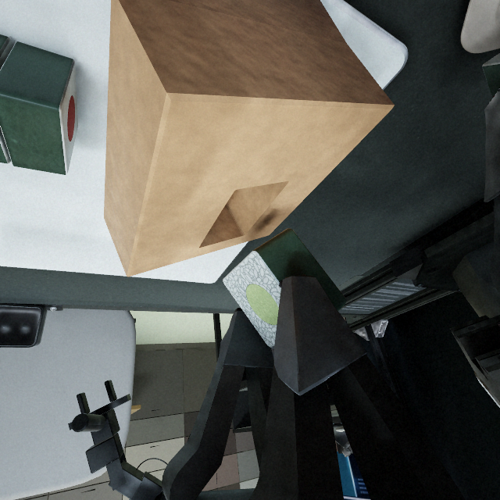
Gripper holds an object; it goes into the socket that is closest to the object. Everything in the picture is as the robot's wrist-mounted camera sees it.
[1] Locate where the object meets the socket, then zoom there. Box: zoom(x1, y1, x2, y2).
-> zoom(150, 120, 360, 330)
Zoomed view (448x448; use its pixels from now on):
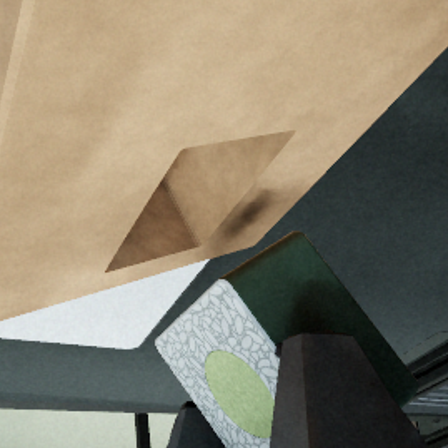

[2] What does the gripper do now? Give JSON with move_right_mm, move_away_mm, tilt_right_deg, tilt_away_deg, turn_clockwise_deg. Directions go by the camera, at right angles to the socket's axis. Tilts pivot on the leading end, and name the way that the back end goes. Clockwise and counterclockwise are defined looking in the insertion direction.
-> {"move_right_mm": 2.6, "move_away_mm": -11.4, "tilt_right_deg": -8, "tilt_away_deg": -9, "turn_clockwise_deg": 4}

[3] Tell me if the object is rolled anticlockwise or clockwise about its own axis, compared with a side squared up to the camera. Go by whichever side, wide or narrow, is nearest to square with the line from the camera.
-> clockwise

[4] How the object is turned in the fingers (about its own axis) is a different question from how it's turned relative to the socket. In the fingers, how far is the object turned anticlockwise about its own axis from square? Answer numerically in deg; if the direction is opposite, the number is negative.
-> 4
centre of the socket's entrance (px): (193, 207)
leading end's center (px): (220, 288)
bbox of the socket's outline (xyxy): [103, 128, 299, 273]
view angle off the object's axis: 86°
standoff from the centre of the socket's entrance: 13.2 mm
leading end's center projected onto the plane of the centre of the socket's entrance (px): (190, 231)
